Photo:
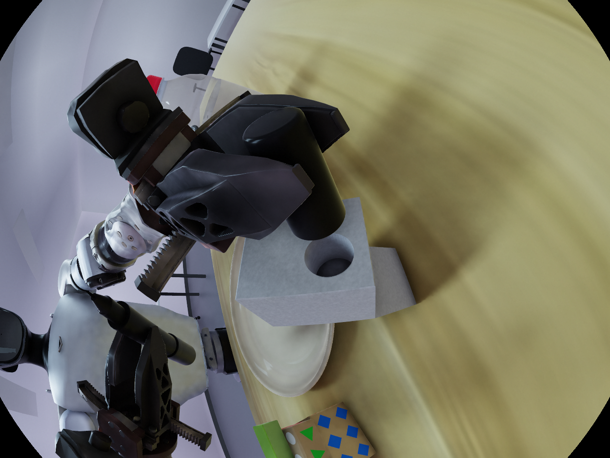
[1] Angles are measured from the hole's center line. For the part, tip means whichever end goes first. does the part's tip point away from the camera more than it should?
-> no
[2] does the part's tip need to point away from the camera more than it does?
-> yes
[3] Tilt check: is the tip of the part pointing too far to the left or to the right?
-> right
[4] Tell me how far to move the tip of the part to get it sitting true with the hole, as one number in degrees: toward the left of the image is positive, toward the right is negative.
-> 4.6°
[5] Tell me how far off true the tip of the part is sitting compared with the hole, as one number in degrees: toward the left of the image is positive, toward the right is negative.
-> -4.6°
